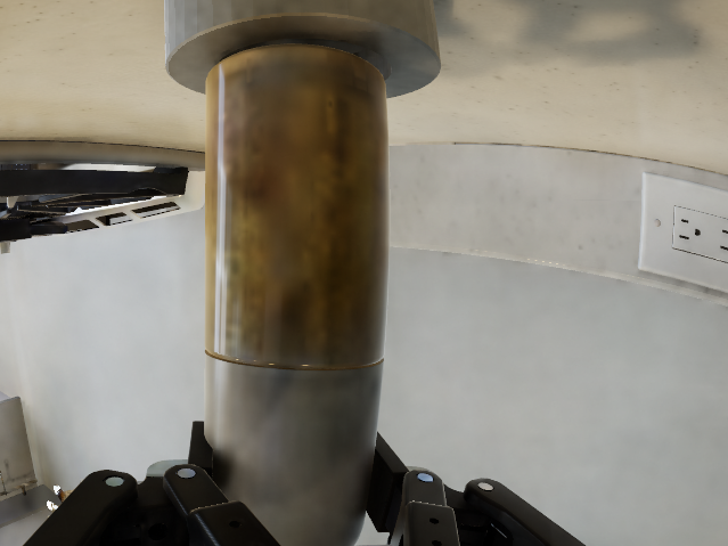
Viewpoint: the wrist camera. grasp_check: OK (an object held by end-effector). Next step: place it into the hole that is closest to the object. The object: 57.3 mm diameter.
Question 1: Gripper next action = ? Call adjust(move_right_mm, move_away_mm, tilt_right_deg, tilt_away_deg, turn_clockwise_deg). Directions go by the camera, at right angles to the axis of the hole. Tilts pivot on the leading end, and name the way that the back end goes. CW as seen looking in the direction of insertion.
adjust(2.8, 5.1, 1, 5, 0)
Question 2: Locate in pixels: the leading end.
(295,81)
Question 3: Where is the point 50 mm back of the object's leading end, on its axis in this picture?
(297,228)
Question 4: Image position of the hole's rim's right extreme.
(390,74)
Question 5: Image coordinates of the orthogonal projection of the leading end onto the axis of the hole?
(304,86)
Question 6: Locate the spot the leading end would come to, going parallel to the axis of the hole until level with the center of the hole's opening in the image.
(294,66)
